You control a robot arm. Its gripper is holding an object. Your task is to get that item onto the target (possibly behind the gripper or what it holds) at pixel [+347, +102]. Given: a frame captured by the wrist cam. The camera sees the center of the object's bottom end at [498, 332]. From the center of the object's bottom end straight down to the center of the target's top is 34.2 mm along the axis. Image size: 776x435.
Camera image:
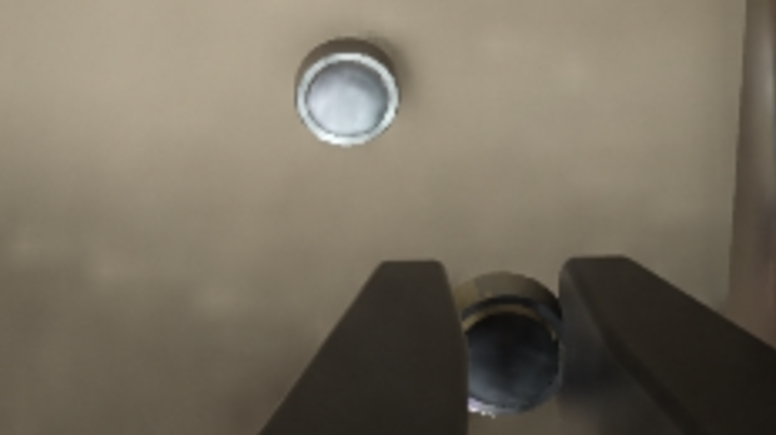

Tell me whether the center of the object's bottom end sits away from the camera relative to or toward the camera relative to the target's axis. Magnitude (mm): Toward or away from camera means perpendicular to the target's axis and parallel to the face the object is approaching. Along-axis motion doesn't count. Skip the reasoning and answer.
away, 1.6 mm

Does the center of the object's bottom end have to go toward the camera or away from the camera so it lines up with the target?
toward

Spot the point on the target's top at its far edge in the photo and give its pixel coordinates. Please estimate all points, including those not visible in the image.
[353, 149]

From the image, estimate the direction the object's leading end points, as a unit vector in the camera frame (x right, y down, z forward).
[0.01, -0.26, 0.97]

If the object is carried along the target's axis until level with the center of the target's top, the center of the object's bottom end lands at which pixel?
[457, 109]
